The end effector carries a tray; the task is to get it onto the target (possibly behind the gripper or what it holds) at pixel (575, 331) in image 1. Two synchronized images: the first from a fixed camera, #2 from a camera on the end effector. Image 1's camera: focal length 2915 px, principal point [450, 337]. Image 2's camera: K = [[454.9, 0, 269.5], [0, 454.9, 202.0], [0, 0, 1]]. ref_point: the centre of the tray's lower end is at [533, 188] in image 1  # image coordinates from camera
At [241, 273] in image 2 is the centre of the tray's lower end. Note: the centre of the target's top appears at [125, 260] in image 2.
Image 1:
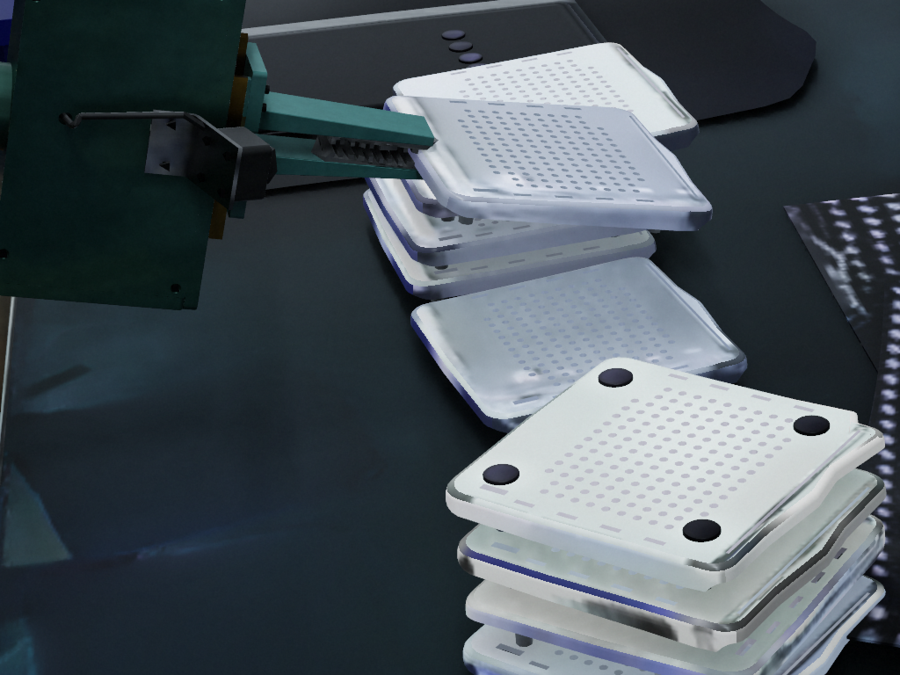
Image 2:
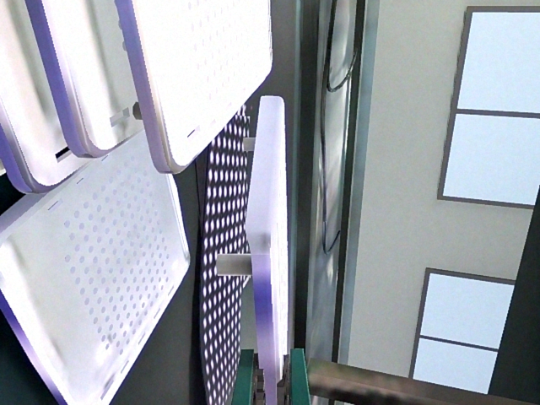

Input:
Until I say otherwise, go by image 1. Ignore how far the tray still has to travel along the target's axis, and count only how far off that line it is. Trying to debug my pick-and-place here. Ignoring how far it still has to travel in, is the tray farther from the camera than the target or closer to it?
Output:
Farther
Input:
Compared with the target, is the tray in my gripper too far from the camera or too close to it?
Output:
It's too far from the camera.
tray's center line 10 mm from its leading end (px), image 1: [537, 166]
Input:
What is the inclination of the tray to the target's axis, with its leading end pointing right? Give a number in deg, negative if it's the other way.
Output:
-13.5
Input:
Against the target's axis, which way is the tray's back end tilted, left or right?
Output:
right
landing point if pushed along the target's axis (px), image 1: [543, 323]
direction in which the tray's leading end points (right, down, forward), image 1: [-0.16, 0.90, 0.41]
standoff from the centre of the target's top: 65 mm
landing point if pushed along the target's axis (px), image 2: [106, 251]
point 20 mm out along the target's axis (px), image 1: [572, 290]
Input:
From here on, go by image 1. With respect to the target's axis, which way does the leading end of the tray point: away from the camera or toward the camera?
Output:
toward
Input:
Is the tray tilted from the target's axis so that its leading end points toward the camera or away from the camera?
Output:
toward
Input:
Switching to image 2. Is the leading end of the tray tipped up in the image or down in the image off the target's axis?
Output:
down
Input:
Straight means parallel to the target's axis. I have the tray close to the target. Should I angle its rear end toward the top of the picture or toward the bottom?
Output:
Bottom
